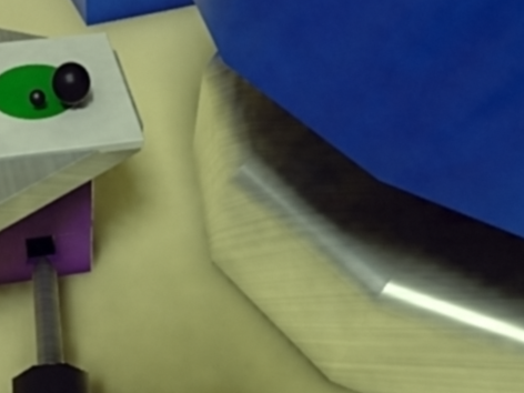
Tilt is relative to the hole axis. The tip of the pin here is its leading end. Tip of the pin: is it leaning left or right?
Right.
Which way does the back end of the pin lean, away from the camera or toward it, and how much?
Away from the camera, 2 degrees.
